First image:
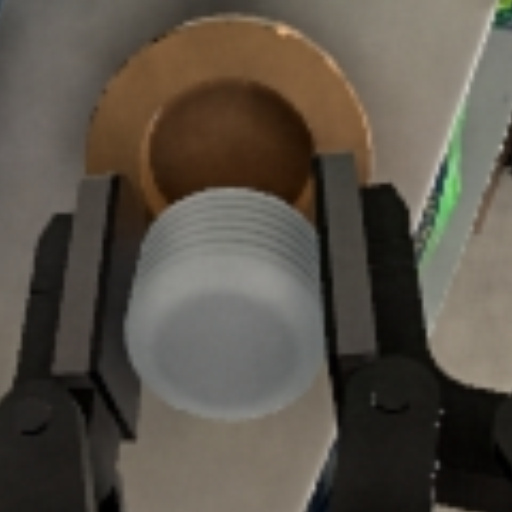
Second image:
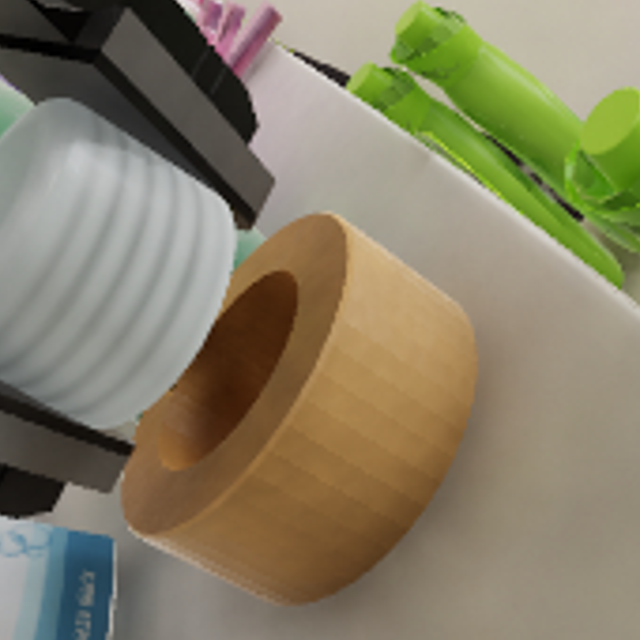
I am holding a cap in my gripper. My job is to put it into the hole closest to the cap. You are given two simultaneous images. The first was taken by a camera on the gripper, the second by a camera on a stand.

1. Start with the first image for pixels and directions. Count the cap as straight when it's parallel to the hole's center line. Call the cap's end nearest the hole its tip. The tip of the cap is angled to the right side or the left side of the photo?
It is angled to the right side.
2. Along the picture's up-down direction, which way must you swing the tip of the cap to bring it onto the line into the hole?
Downward
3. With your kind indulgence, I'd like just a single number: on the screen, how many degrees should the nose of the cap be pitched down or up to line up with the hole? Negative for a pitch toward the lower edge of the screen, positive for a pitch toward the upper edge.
-14°
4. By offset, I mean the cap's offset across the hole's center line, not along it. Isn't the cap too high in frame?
No
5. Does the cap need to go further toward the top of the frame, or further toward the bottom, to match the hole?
Further toward the top
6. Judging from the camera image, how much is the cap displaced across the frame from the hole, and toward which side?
1.5 mm toward the right
